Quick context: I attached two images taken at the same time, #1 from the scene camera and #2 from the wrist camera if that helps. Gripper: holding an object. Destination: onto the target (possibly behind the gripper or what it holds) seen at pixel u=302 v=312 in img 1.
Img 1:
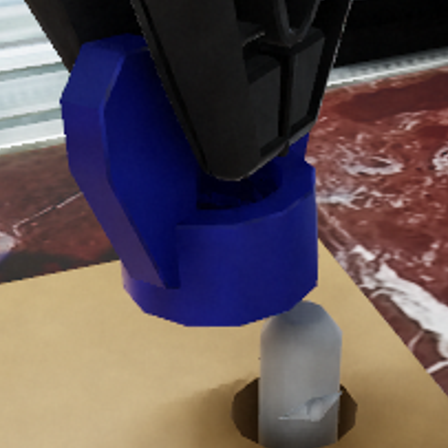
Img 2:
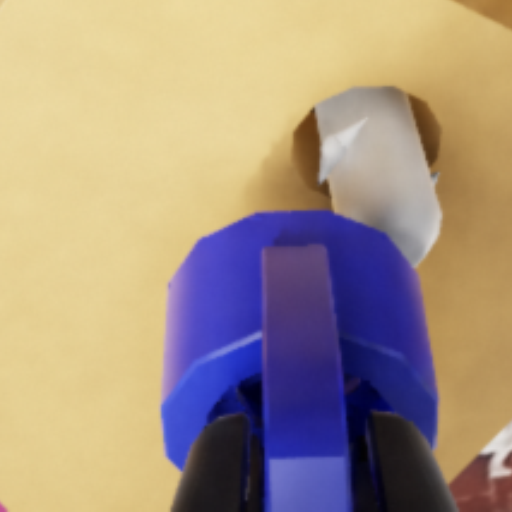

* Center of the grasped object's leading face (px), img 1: (223, 277)
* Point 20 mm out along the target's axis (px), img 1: (306, 151)
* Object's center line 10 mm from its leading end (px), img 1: (216, 197)
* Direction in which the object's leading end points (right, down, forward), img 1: [-0.01, 0.86, 0.52]
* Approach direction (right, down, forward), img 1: [-0.07, 0.83, 0.55]
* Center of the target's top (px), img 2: (396, 252)
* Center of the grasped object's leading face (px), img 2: (293, 298)
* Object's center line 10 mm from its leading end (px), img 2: (299, 403)
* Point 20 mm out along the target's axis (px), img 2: (448, 471)
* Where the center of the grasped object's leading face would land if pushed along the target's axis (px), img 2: (291, 278)
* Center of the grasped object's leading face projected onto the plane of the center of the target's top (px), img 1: (223, 293)
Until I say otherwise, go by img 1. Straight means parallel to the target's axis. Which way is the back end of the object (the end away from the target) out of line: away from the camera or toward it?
Away from the camera
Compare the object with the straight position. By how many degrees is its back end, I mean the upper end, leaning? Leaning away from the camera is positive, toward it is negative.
+3°
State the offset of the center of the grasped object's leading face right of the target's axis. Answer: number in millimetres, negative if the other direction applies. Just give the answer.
-8.7
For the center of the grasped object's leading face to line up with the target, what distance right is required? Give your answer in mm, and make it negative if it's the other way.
8.7
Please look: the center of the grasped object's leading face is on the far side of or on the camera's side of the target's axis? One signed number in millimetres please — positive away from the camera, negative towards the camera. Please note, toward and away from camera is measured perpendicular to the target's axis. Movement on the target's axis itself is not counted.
3.5
